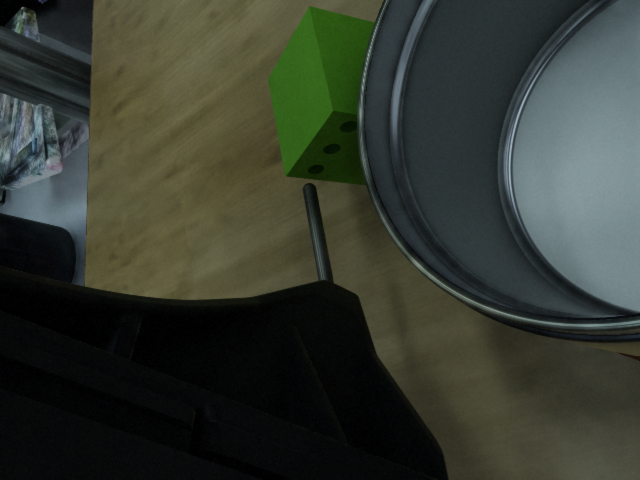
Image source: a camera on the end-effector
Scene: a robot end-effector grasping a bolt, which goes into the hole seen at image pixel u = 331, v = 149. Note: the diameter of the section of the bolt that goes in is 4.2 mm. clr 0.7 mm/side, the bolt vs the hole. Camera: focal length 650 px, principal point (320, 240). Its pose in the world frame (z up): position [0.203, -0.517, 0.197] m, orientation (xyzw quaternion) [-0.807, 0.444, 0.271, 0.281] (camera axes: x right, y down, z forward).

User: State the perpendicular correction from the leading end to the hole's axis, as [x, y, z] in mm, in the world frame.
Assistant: [7.5, -5.7, -3.1]
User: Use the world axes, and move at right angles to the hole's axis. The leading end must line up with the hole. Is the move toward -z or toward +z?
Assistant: -z
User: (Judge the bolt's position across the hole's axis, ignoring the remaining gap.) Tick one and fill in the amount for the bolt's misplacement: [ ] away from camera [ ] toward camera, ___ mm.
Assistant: Away from camera, 3.3 mm
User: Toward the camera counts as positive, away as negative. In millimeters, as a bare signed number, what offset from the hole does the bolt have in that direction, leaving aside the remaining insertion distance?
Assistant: -3.3
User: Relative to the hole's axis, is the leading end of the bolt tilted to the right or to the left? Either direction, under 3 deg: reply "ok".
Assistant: ok
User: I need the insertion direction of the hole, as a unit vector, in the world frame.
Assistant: [0.60, 0.80, 0.00]
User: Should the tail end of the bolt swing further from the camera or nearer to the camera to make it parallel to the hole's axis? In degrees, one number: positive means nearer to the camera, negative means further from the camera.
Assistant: 0.5
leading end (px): (308, 185)
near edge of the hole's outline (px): (330, 144)
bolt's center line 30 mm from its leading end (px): (324, 273)
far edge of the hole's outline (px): (332, 153)
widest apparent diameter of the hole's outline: 18 px
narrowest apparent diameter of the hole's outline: 10 px
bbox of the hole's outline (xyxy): [323, 143, 340, 154]
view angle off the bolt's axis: 59.6 deg
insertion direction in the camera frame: [-0.17, -0.88, 0.44]
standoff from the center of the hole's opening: 9.3 mm
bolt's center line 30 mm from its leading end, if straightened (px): (325, 272)
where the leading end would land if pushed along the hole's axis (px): (303, 160)
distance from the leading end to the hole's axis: 9.9 mm
